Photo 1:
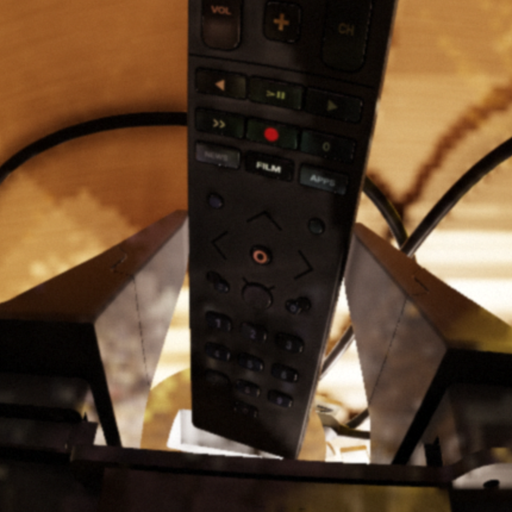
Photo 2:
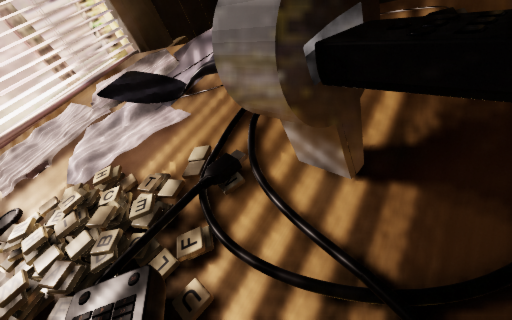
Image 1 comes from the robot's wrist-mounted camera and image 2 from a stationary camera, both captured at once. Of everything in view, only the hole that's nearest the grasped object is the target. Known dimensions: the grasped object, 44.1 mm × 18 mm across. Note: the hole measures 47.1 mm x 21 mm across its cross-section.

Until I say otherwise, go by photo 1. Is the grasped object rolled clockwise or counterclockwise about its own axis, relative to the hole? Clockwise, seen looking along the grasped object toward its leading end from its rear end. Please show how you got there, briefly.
Across its leading end, its midline runs from (199, 412) to (301, 446)
Matched to the hole, that would run from (196, 421) to (304, 437)
So it's rolled about 12° clockwise
Answer: Clockwise

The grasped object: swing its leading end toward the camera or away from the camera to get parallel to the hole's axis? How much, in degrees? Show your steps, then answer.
If it were straight, the grasped object would be seen about 35° from end-on
It's seen about 35° from end-on
Its rear end leans 35 - 35 = 0°
Answer: 0°

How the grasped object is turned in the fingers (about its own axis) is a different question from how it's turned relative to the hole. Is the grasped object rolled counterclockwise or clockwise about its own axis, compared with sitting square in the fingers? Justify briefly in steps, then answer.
Across its leading end, its midline runs from (199, 412) to (301, 446)
Square in the fingers, that would run from (195, 425) to (304, 433)
So it's rolled about 18° clockwise
Answer: Clockwise

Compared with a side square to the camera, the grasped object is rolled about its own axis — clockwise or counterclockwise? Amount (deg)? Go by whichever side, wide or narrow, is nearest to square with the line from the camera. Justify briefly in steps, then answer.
Across its leading end, its midline runs from (199, 412) to (301, 446)
Square to the camera, that would run from (195, 423) to (304, 435)
So it's rolled about 15° clockwise
Answer: 15° clockwise

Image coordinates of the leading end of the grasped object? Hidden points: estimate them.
(250, 429)

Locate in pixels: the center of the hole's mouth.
(227, 437)

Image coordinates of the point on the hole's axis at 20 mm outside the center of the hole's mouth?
(230, 408)

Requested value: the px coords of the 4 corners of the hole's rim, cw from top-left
(177, 408), (286, 426), (281, 468), (165, 448)

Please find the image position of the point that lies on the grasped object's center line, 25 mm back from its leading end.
(254, 389)

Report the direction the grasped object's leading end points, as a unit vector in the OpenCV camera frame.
[-0.05, 0.64, 0.77]

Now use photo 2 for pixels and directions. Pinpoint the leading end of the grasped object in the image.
(343, 50)

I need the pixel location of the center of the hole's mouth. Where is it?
(337, 42)

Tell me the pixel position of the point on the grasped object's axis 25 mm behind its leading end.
(401, 50)

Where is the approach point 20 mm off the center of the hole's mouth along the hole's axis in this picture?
(377, 41)

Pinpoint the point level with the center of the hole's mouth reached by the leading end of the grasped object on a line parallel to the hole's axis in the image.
(326, 50)

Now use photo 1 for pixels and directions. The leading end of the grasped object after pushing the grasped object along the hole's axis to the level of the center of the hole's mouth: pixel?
(248, 441)

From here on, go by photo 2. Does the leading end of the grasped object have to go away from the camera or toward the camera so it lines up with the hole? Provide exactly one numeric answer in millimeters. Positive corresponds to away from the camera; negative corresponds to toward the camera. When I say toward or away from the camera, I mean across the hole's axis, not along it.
7.9

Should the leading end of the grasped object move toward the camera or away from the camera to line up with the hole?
Away
